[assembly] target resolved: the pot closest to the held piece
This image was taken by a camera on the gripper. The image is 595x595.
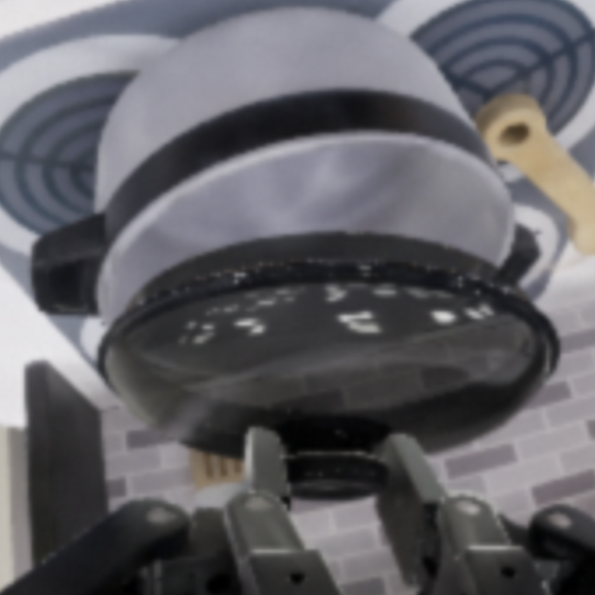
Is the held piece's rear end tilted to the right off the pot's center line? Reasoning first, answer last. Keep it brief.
Leading end at (328, 346)
30 mm back along its center line: (329, 455)
If it were straight, that would be at (352, 452)
The difference has a component of 23.6 px to the left
At about 3.99 px/mm, that's 23.6 / 3.99 = 5.9 mm
Its rear end leans asin(5.9 / 30) = 11° that way, so its leading end points to the right
=> No
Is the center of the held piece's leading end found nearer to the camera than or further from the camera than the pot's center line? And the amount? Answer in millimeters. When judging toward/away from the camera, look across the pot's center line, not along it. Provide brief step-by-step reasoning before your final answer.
Leading end at (328, 346), pot at (314, 288)
Gap along the axis ≈ 21.9 mm
Pushed straight in, it lands at (311, 277)
Its miss has a component of 11.5 px nearer to the camera
Scale that way ≈ 1.72 px/mm
Offset = 11.5 / 1.72 = 6.7 mm
=> Nearer, 6.7 mm
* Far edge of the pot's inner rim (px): (332, 363)
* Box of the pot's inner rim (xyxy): [110, 147, 506, 374]
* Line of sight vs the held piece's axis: 66°
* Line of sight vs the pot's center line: 61°
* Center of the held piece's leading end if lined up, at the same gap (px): (330, 355)
